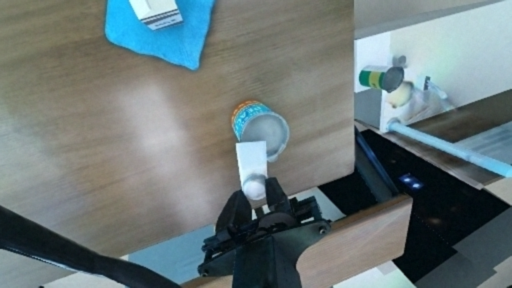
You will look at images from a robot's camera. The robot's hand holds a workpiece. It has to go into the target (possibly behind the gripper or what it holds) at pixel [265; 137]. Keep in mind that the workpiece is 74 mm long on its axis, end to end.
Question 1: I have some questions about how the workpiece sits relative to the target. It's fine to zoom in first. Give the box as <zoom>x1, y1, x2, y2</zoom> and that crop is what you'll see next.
<zoom>190, 90, 310, 210</zoom>
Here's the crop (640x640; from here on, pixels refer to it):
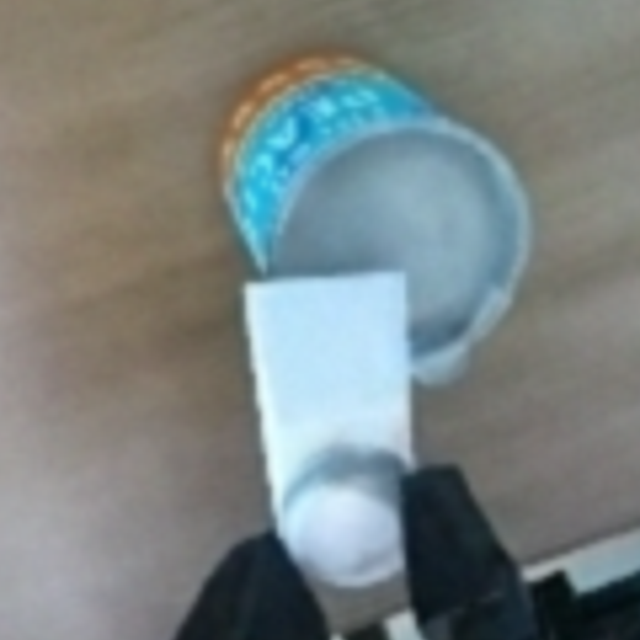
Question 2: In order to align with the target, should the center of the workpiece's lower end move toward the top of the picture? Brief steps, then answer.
Leading end at x=327, y=337, target at x=401, y=252
Gap along the axis ≈ 5.1 mm
Pushed straight in, it lands at x=322, y=328
Its miss has a component of 67.6 px toward the bottom of the picture
Scale that way ≈ 3.77 px/mm
Offset = 67.6 / 3.77 = 17.9 mm
=> Yes
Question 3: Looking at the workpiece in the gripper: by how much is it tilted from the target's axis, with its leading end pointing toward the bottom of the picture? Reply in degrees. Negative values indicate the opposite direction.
-2
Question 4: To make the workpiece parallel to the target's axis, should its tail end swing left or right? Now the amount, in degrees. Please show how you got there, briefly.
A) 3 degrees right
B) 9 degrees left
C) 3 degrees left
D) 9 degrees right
Leading end at x=327, y=337
50 mm back along its center line: x=346, y=458
If it were straight, that would be at x=387, y=447
The difference has a component of 40.3 px left
At about 4.91 px/mm, that's 40.3 / 4.91 = 8.2 mm
Its tail end leans asin(8.2 / 50) = 9° that way, so its leading end points right
=> D
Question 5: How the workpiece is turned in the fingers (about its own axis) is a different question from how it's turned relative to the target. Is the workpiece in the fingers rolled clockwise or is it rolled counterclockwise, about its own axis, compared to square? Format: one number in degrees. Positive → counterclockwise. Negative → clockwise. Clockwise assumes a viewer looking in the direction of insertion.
-25
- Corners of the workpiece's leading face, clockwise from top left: x=243, y=282, x=404, y=270, x=406, y=389, x=254, y=402
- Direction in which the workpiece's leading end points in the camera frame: [-0.09, -0.44, 0.90]
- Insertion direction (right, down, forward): [-0.26, -0.39, 0.88]
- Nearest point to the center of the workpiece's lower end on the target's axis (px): x=407, y=260
